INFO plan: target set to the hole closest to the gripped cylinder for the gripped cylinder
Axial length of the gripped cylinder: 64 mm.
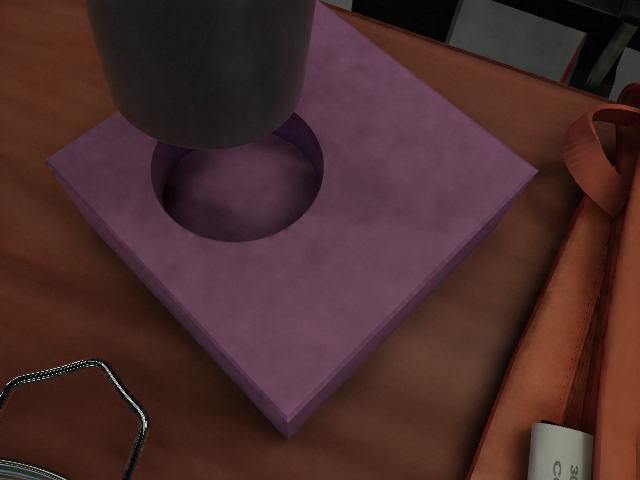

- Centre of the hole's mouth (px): (238, 164)
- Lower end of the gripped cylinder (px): (207, 74)
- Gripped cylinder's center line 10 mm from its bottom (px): (205, 38)
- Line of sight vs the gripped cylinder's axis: 45 degrees
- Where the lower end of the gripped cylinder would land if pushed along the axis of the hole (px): (219, 139)
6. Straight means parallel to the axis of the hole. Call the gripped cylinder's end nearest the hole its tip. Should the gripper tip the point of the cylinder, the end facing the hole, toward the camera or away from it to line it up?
Away from it
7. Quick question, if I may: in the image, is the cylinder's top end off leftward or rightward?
It is off 5° rightward.
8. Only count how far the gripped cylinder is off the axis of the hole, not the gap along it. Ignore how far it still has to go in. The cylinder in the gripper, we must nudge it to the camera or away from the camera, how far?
To the camera, 8.3 mm.
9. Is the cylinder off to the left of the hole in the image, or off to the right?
It's off to the left.
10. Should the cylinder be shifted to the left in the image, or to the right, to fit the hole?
It should be shifted to the right.
